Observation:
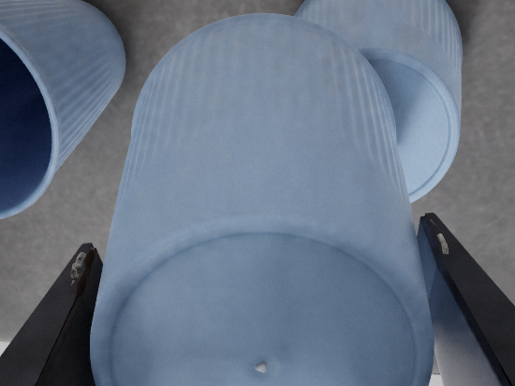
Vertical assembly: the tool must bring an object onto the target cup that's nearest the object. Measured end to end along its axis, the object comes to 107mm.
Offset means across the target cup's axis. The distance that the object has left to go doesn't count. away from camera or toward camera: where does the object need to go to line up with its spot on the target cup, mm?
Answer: toward camera, 8.2 mm
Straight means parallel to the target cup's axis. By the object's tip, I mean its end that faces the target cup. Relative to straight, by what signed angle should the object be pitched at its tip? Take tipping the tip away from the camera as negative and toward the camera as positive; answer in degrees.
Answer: +3°
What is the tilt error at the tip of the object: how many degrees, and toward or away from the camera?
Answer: 3° away from the camera
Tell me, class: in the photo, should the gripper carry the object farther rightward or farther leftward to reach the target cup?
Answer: It should carry it farther rightward.
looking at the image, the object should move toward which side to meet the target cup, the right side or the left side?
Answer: the right side
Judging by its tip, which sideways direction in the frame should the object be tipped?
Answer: Right
